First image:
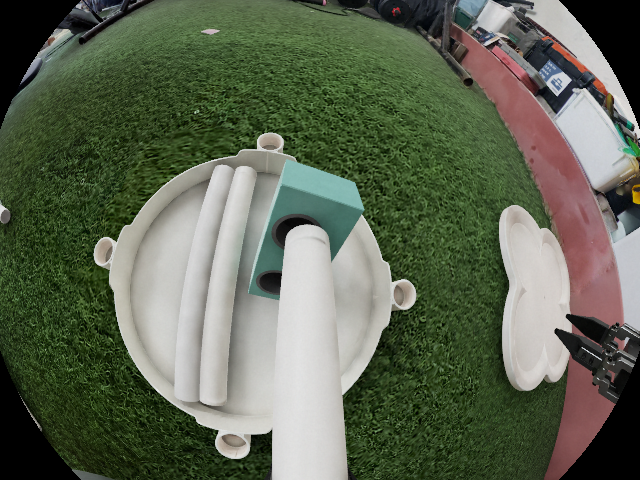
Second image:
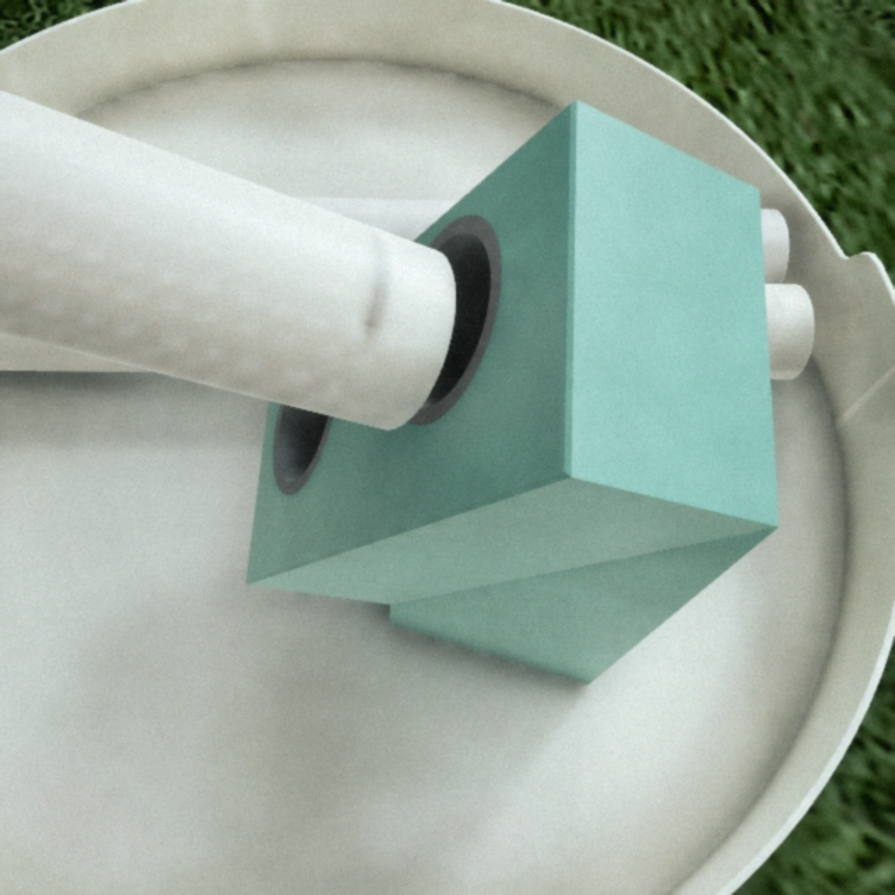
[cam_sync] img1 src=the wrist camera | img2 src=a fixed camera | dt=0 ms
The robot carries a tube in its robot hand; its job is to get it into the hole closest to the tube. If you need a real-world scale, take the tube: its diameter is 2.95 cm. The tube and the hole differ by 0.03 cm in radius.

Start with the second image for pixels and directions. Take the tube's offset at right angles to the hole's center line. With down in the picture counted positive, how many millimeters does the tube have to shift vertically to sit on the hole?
-4.7 mm
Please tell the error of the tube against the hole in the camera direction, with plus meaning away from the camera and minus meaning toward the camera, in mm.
-5.4 mm
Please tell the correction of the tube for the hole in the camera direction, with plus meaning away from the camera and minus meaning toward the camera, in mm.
+5.4 mm
